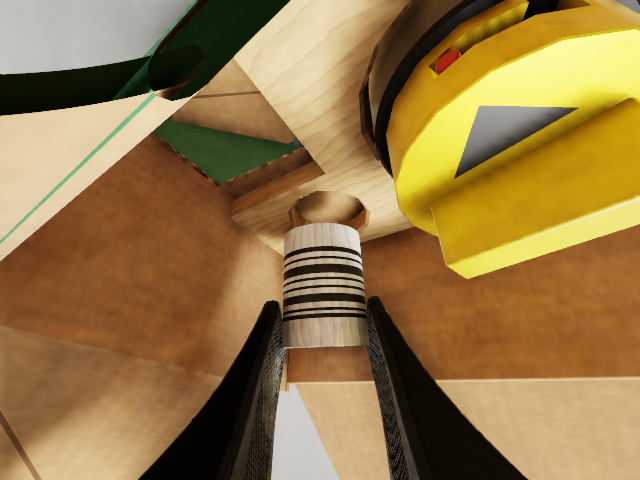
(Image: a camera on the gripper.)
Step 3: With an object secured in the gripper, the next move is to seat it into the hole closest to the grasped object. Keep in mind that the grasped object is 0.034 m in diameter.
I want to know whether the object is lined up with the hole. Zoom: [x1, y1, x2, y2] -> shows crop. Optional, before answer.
[190, 140, 450, 400]
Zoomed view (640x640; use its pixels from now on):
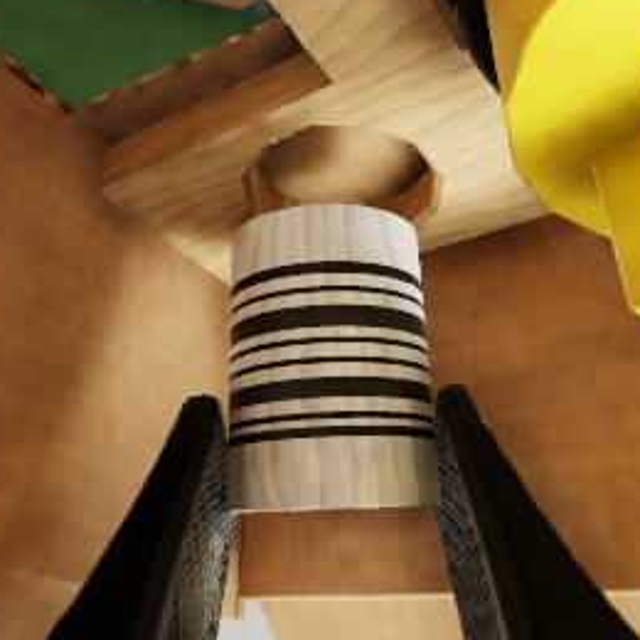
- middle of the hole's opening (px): (342, 194)
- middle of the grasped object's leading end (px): (323, 242)
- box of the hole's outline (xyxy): [247, 127, 439, 248]
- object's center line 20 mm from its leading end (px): (328, 348)
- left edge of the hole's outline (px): (245, 192)
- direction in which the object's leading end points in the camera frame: [-0.04, -0.93, 0.37]
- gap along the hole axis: 1.41 cm
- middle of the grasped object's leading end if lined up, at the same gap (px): (341, 253)
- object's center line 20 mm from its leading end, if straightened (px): (320, 339)
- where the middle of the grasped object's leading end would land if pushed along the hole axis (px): (326, 183)

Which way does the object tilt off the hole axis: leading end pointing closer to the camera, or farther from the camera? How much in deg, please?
13 degrees closer

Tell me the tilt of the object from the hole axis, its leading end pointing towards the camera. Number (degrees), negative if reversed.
13

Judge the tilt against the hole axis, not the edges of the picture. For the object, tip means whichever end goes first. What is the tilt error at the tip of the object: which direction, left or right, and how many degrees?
Left, 4°

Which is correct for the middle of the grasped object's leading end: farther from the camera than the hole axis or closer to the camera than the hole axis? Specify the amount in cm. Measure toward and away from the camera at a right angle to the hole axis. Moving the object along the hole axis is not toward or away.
0.35 cm closer
